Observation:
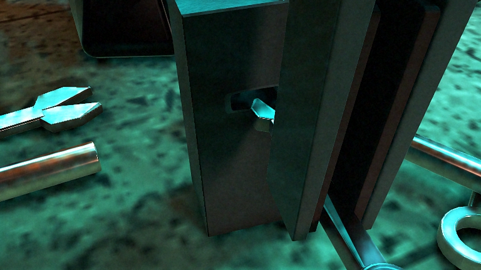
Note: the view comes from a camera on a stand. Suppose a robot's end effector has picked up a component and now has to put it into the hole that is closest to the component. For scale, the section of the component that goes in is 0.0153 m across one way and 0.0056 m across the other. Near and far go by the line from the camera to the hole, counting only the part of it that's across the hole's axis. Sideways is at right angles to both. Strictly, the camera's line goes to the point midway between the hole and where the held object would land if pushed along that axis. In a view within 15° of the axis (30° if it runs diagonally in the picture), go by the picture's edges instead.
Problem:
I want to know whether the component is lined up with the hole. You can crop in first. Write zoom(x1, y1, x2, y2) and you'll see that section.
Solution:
zoom(170, 50, 310, 190)
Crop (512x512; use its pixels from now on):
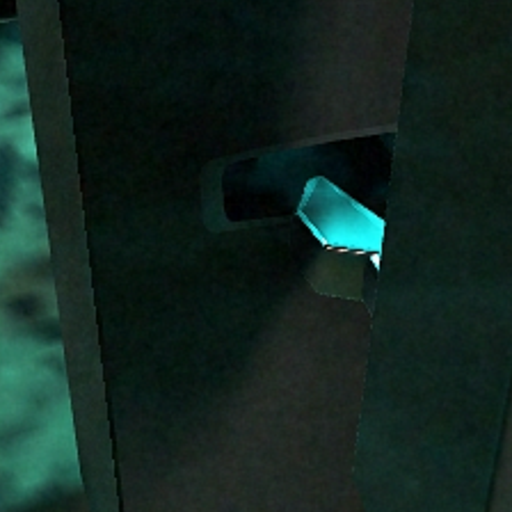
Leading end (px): (357, 194)
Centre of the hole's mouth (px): (315, 177)
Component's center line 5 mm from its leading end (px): (375, 224)
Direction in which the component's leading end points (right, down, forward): [-0.26, -0.56, 0.78]
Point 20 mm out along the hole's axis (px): (392, 312)
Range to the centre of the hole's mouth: 14.4 cm
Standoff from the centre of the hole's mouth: 0.0006 m
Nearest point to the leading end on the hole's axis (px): (317, 181)
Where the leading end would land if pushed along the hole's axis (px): (354, 190)
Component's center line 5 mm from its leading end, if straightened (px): (375, 225)
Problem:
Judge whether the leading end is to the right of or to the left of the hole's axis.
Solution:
Right
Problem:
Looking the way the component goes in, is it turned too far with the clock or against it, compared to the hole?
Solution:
With it
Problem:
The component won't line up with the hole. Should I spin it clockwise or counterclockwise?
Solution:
Spin it 7° counterclockwise.
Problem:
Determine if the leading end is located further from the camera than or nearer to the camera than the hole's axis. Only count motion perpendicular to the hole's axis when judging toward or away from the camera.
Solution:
Further
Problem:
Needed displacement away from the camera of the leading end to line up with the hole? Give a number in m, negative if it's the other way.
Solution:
-0.0033
